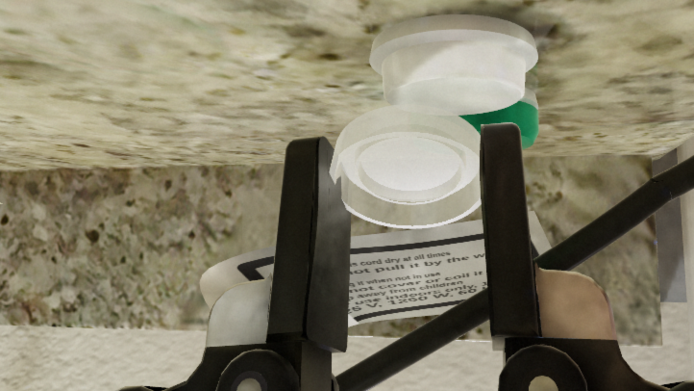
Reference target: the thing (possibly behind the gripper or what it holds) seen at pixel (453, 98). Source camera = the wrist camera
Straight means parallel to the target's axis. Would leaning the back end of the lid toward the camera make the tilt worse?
Yes

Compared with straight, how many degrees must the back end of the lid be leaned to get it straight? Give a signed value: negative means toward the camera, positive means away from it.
+27.7°

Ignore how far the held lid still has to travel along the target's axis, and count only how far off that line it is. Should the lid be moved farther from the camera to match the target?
No

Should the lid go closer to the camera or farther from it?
Closer

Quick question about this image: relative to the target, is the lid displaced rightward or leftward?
It's displaced leftward.

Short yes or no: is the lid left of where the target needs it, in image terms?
Yes
